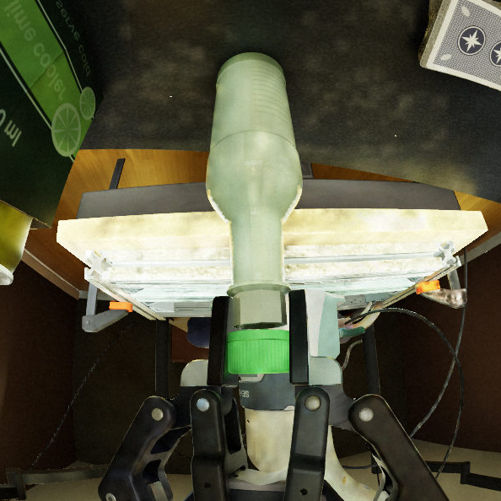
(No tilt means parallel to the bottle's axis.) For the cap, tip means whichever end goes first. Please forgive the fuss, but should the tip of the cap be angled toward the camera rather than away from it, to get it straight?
Yes

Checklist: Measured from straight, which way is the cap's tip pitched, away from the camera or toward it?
The tip is pitched 2.0° away from the camera.

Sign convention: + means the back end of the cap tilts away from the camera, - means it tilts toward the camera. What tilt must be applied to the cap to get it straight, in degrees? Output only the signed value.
+2.0

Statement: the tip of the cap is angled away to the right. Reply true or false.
true
